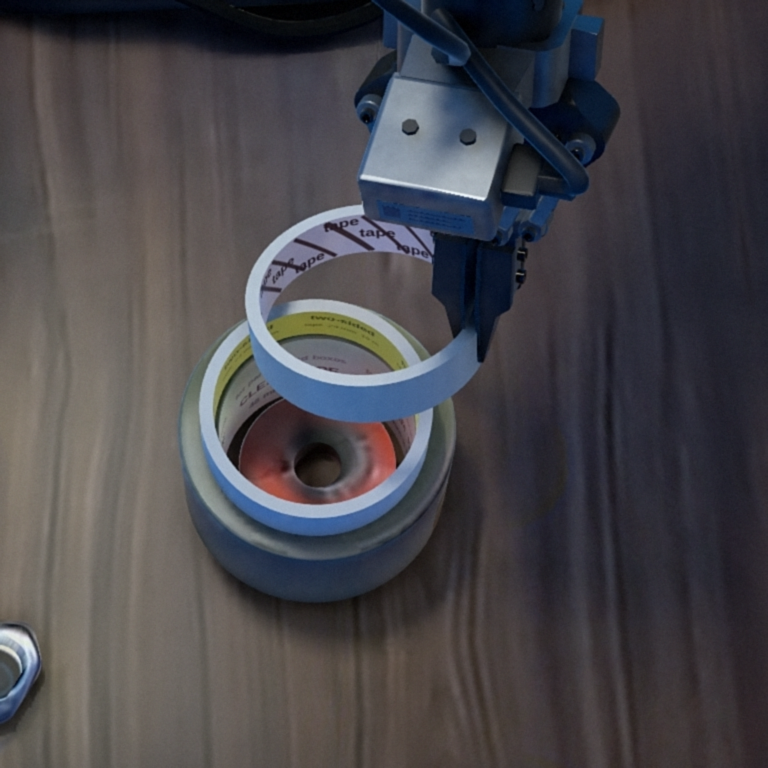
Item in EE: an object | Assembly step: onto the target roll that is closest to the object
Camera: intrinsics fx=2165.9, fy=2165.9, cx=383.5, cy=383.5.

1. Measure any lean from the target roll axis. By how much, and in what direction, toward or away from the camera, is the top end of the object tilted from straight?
18° away from the camera

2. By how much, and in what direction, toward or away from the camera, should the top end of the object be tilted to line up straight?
18° toward the camera

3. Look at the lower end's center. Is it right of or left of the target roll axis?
Right

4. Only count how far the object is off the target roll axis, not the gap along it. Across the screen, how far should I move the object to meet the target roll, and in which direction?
19.6 mm to the left

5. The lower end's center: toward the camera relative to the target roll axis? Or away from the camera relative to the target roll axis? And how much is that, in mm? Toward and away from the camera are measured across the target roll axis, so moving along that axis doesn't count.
26.3 mm away

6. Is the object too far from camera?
Yes

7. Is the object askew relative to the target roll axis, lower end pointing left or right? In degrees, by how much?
7° right

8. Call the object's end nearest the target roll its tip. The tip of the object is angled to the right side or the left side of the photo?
It is angled to the right side.
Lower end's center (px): [370, 329]
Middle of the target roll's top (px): [316, 406]
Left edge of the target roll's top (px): [198, 397]
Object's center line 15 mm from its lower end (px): [368, 303]
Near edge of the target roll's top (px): [307, 518]
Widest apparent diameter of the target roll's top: 235 px
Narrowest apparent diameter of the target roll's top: 218 px
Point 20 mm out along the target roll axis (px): [317, 388]
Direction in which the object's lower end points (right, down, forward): [0.06, 0.64, 0.77]
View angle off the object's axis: 41°
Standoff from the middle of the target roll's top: 22.2 mm
